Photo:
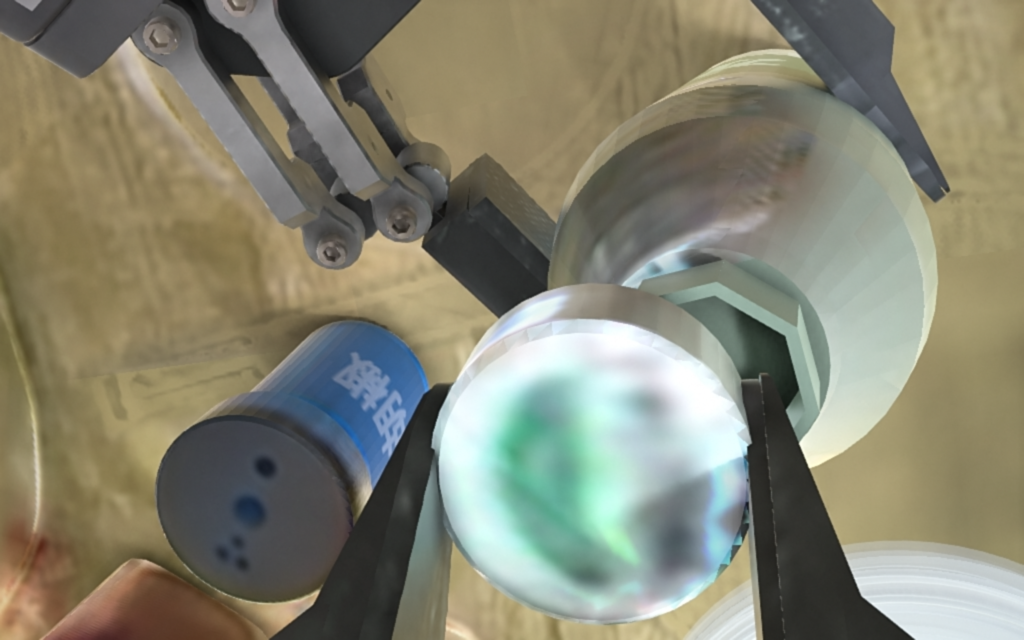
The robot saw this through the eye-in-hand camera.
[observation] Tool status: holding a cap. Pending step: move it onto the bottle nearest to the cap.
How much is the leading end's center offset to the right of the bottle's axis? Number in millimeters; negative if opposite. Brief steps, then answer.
Leading end at (601, 425), bottle at (701, 394)
Gap along the axis ≈ 11.2 mm
Pushed straight on, it lands at (617, 390)
Its miss has a component of 79.3 px to the left
Scale that way ≈ 9.17 px/mm
Offset = 79.3 / 9.17 = 8.6 mm
Answer: -8.6
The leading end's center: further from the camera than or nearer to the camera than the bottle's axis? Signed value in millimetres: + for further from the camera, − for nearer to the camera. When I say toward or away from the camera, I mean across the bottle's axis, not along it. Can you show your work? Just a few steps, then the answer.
Leading end at (601, 425), bottle at (701, 394)
Gap along the axis ≈ 11.2 mm
Pushed straight on, it lands at (617, 390)
Its miss has a component of 25.3 px further from the camera
Scale that way ≈ 8.55 px/mm
Offset = 25.3 / 8.55 = 3.0 mm
Answer: 3.0
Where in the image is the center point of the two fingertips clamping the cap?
(598, 394)
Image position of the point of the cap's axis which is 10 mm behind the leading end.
(594, 463)
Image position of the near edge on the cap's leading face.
(650, 288)
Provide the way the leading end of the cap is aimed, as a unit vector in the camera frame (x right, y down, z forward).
[0.13, -0.29, 0.95]
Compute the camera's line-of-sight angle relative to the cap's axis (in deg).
22°
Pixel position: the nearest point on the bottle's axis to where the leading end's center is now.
(691, 430)
